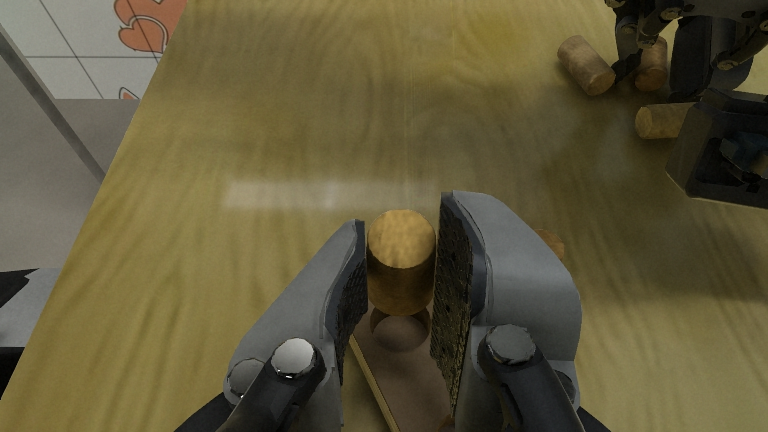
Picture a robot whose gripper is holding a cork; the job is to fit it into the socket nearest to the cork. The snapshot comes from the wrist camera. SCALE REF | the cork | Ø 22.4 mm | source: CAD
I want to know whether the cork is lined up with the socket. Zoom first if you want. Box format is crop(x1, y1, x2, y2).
crop(300, 162, 570, 432)
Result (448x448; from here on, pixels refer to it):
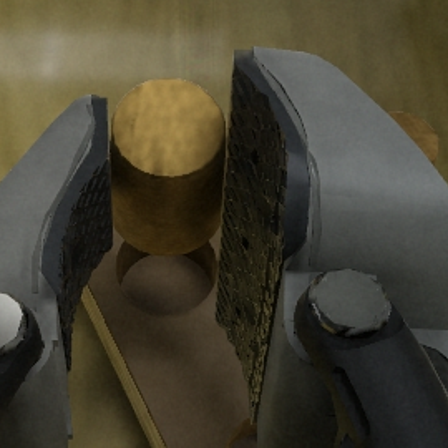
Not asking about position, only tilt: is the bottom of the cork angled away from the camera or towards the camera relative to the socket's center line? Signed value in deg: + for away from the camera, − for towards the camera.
6.3
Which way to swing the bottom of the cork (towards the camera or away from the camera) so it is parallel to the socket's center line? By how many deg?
towards, 6.3 degrees
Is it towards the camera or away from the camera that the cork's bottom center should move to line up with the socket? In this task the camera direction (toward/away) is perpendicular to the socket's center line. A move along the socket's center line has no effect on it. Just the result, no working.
away
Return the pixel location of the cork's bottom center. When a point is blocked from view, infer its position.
(166, 199)
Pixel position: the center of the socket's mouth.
(166, 265)
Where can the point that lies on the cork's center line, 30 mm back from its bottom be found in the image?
(168, 125)
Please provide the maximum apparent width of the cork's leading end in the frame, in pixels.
120 px
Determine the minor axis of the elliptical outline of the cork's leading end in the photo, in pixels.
111 px
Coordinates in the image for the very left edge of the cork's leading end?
(106, 198)
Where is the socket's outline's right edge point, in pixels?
(217, 266)
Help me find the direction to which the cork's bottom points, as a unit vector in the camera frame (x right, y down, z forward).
[0.02, 0.50, 0.86]
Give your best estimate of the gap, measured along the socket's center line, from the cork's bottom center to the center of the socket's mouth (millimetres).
38.2 mm
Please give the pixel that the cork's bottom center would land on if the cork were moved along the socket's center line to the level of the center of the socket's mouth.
(165, 280)
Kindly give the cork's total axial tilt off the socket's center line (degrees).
6.3 degrees
